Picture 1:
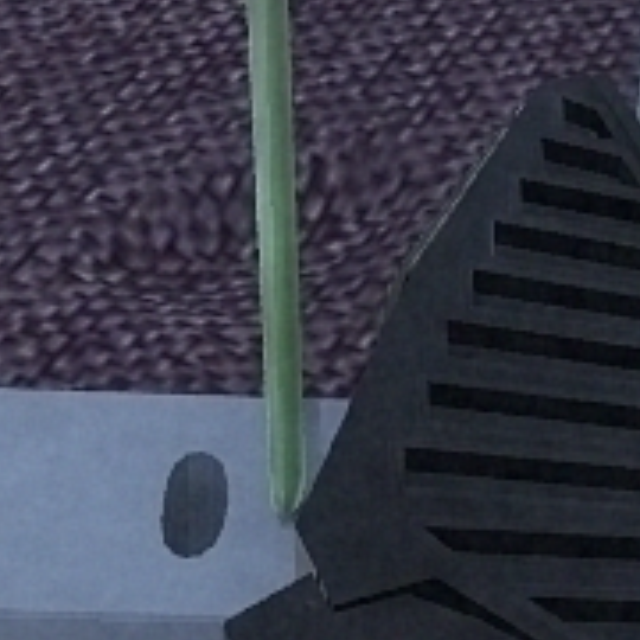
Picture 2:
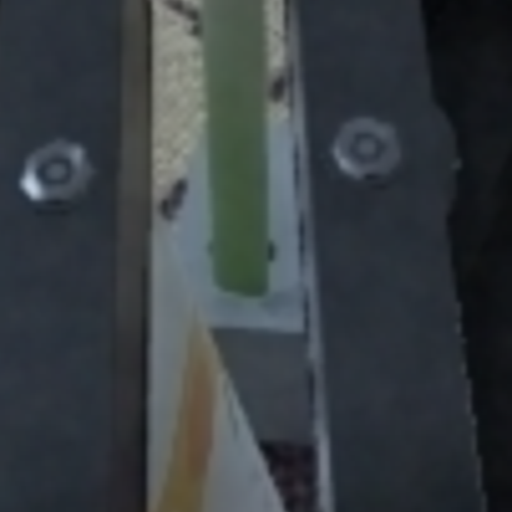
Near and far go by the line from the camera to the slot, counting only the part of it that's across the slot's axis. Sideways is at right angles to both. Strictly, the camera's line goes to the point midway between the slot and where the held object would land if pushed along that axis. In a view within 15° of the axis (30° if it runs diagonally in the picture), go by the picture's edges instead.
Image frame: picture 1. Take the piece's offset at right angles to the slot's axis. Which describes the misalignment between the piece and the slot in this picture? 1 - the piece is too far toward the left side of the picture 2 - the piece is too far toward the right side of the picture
2
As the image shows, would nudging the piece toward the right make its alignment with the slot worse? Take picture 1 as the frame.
Yes
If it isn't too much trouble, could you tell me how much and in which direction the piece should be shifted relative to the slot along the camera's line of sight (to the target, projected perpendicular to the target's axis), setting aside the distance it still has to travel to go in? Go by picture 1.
1 mm toward the camera
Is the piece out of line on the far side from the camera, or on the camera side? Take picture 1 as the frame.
On the far side from the camera, 1 mm.
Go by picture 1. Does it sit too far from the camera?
Yes.
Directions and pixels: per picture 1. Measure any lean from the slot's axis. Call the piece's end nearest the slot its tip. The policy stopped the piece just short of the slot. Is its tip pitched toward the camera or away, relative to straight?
Its tip is pitched toward the camera.
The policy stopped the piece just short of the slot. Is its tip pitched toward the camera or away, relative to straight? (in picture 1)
Its tip is pitched toward the camera.
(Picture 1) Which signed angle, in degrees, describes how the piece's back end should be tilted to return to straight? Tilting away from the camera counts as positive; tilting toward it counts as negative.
-11°
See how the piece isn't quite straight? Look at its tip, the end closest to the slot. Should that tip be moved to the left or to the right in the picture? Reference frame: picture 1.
Left
